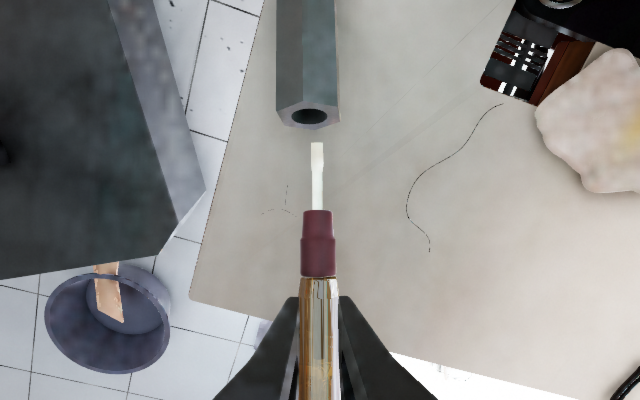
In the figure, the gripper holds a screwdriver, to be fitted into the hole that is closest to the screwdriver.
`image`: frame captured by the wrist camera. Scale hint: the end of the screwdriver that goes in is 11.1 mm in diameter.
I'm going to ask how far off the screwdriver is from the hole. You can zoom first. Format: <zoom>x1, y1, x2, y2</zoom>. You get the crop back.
<zoom>220, 80, 450, 310</zoom>
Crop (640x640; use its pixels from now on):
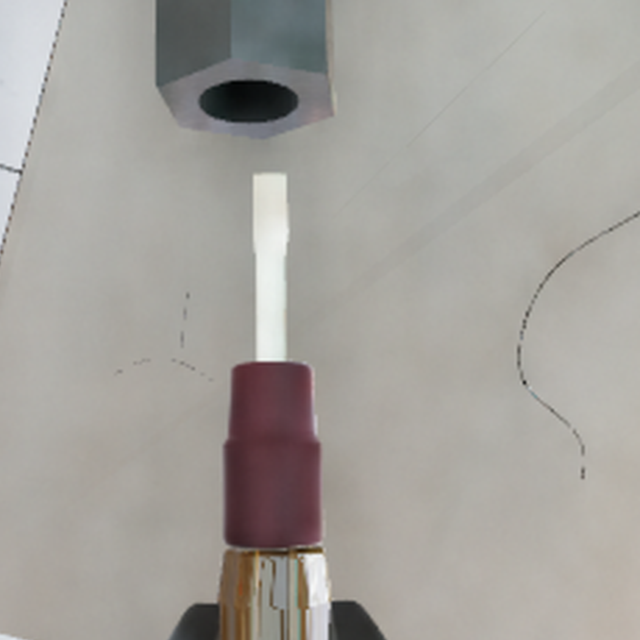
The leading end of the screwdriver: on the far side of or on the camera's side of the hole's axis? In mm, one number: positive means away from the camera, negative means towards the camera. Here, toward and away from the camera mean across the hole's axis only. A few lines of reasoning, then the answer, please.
Leading end at x=269, y=175, hole at x=248, y=102
Gap along the axis ≈ 10.5 mm
Pushed straight in, it lands at x=268, y=90
Its miss has a component of 11.7 px towards the camera
Scale that way ≈ 3.69 px/mm
Offset = 11.7 / 3.69 = 3.2 mm
Answer: -3.2
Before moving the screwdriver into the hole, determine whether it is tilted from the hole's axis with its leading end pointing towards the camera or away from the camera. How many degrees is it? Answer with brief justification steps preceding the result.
If it were straight, the screwdriver would be seen about 69° from end-on
It's seen about 73° from end-on
Its rear end leans 73 - 69 = 4° away from the camera, so its leading end points towards the camera
Answer: towards, 4°
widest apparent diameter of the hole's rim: 101 px
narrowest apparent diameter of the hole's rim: 44 px
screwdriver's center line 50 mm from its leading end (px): x=274, y=620
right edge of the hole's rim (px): x=299, y=101
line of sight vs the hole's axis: 65°
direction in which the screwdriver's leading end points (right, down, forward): [-0.01, -0.99, 0.13]
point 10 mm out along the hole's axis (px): x=249, y=180
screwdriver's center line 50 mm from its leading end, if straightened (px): x=278, y=624
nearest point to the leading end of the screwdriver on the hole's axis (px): x=250, y=185
